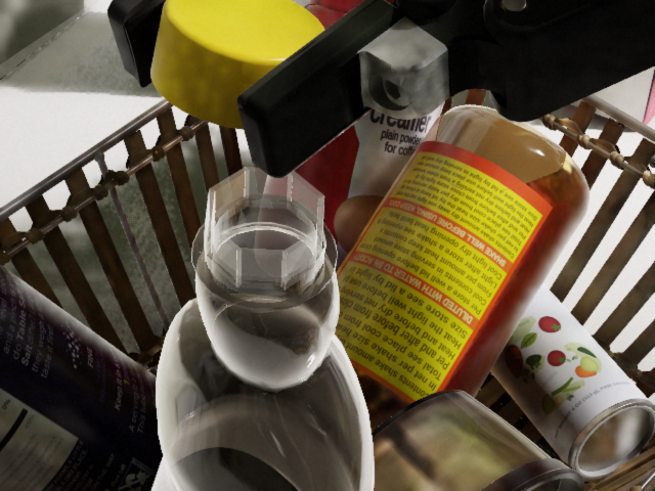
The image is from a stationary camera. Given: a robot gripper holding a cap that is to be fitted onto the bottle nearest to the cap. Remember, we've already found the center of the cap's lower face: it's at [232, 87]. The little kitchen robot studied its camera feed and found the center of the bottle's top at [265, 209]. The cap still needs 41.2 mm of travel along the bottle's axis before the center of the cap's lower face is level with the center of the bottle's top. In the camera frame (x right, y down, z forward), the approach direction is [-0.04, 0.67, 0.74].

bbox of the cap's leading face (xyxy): [150, 47, 311, 131]
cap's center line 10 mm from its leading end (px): [241, 45]
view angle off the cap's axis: 63°
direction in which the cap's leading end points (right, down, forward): [-0.23, 0.81, 0.54]
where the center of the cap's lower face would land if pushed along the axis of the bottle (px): [233, 222]
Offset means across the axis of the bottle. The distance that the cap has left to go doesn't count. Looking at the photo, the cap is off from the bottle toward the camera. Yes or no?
Yes
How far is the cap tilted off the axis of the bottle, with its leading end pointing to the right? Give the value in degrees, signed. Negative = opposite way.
-12
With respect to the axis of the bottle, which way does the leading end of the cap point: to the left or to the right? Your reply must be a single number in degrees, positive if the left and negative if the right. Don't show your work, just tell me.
+12
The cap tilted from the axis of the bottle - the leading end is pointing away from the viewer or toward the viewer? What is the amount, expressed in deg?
14° toward
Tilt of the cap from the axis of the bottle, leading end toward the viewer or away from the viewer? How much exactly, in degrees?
14° toward
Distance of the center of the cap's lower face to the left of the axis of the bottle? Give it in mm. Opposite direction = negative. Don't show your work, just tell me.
+7.3
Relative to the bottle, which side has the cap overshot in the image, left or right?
Left
